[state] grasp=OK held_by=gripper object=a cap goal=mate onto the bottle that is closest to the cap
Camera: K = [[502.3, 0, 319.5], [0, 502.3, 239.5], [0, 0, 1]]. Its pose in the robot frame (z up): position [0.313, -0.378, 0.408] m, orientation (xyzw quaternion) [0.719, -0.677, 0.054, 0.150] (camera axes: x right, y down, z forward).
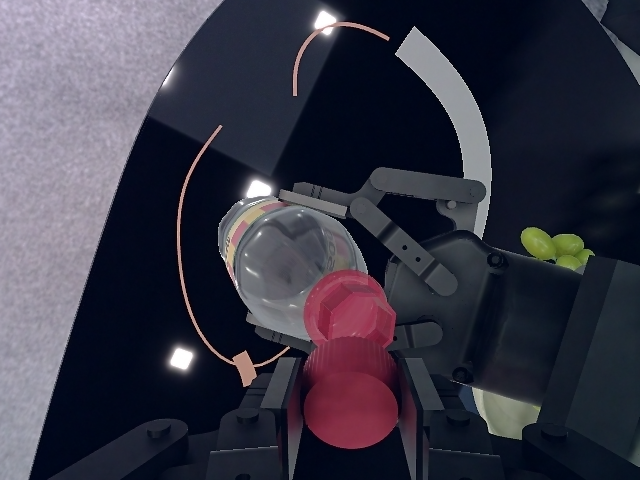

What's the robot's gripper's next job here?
Swing the cap's back end 19° to the right and 12° toward the top of the picture, pivoting on its leading end. Move the cap 7.3 mm to the right and 13.4 mm toward the top of the picture. Then slide it straight on.
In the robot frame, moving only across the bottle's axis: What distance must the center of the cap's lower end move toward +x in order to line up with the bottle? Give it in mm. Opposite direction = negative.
13.9
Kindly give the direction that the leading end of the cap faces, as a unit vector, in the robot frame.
[0.23, -0.31, -0.92]
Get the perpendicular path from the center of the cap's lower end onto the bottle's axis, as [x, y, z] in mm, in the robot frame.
[13.9, -6.2, 0.0]
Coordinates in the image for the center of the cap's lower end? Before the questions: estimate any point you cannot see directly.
(350, 377)
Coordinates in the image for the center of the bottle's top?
(362, 326)
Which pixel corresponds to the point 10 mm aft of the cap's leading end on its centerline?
(350, 397)
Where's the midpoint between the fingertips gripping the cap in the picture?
(350, 397)
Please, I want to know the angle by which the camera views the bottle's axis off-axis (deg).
28
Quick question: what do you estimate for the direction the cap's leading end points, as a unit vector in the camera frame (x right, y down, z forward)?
[0.05, -0.35, 0.94]
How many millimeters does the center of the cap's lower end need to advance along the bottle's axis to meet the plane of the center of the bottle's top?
8.6 mm
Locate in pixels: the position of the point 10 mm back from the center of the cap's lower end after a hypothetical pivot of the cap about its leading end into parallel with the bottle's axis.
(361, 391)
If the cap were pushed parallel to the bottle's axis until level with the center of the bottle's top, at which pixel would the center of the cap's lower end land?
(341, 367)
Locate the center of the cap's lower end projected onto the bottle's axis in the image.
(372, 334)
